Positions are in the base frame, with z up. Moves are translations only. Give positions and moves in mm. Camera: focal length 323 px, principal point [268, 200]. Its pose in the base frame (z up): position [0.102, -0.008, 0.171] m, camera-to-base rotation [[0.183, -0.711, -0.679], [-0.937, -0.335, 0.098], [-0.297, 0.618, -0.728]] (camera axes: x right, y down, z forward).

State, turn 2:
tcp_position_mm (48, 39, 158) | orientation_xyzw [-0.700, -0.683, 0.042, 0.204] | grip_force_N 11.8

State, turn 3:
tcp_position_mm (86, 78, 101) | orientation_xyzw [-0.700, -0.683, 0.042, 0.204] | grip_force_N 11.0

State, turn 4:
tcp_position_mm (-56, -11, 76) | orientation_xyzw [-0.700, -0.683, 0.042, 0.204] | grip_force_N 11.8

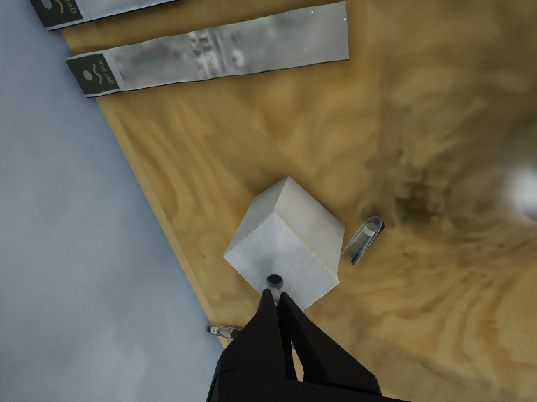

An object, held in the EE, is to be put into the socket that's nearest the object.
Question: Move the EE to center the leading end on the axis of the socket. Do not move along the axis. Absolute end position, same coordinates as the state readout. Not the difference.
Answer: (-52, -11, 73)
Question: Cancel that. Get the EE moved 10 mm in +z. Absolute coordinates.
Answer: (-56, -11, 86)
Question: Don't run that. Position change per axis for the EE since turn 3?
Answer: (-142, -89, -25)
